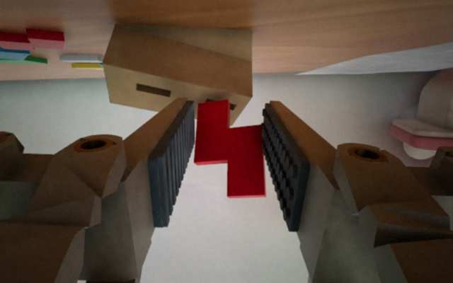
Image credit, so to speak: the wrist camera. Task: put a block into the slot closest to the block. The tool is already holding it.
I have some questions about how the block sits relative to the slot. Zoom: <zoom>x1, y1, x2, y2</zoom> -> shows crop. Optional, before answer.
<zoom>120, 50, 290, 220</zoom>
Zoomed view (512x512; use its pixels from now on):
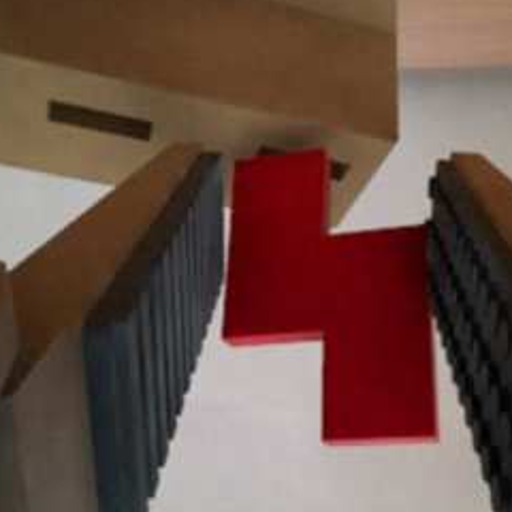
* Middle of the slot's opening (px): (302, 164)
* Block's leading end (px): (282, 161)
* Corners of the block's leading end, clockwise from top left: (234, 159), (324, 147), (331, 162), (244, 174)
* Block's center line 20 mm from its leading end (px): (277, 276)
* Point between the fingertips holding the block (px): (323, 222)
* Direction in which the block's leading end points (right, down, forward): [0.02, -0.91, 0.41]
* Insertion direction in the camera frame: [0.03, -0.90, 0.44]
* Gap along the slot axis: 3.7 mm
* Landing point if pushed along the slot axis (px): (284, 142)
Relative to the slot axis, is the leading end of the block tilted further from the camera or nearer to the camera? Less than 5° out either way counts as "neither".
neither
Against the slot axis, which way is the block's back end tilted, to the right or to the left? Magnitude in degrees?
1° right
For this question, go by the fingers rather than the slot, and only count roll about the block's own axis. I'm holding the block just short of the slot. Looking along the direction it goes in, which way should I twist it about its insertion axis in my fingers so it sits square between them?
Clockwise
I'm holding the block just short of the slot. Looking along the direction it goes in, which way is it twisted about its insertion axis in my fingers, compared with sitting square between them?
Counterclockwise
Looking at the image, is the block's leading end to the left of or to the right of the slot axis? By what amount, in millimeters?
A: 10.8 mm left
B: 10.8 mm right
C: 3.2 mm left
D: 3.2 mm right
C
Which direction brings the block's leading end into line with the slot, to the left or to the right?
Right
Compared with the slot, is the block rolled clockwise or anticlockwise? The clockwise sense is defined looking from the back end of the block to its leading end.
Anticlockwise
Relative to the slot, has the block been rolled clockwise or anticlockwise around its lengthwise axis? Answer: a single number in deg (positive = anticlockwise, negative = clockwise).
33
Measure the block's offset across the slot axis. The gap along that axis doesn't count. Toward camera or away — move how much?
5.8 mm away from the camera.
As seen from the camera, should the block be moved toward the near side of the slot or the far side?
far
